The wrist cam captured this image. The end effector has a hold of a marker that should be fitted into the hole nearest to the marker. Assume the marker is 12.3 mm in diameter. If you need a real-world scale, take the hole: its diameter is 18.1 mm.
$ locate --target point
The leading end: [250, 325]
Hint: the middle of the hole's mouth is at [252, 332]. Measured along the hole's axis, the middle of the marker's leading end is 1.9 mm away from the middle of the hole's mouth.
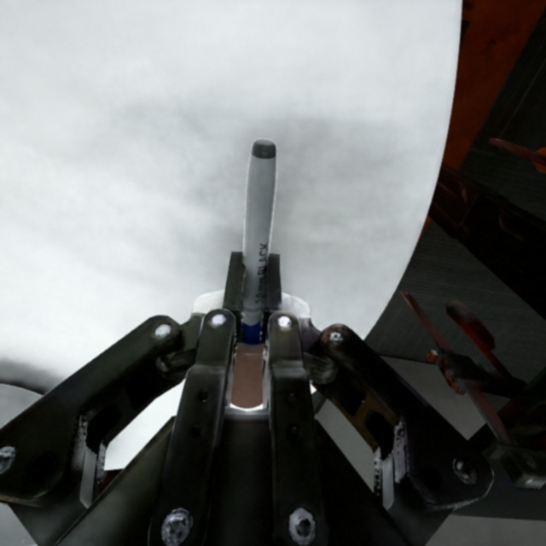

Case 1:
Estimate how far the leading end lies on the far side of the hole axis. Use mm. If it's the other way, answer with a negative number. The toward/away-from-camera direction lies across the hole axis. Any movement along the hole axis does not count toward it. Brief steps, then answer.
Leading end at [250, 325], hole at [252, 332]
Gap along the axis ≈ 1.9 mm
Pushed straight in, it lands at [250, 327]
Its miss has a component of 4.3 px farther from the camera
Scale that way ≈ 1.28 px/mm
Offset = 4.3 / 1.28 = 3.4 mm
Final answer: 3.4
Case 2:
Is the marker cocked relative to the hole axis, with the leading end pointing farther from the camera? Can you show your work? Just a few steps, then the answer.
Leading end at [250, 325]
50 mm back along its center line: [255, 260]
If it were straight, that would be at [257, 248]
The difference has a component of 10.3 px closer to the camera
At about 1.12 px/mm, that's 10.3 / 1.12 = 9.2 mm
Its tail end leans asin(9.2 / 50) = 11° that way, so its leading end points farther from the camera
Final answer: yes
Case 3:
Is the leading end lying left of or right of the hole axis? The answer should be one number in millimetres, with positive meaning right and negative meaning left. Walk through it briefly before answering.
Leading end at [250, 325], hole at [252, 332]
Gap along the axis ≈ 1.9 mm
Pushed straight in, it lands at [250, 327]
Its miss has a component of 2.6 px left
Scale that way ≈ 1.78 px/mm
Offset = 2.6 / 1.78 = 1.5 mm
Final answer: -1.5
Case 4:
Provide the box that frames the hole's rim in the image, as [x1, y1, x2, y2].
[236, 320, 268, 344]
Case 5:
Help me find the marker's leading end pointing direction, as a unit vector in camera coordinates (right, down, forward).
[-0.10, 0.70, 0.70]
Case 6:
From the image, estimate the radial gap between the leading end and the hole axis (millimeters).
3.7
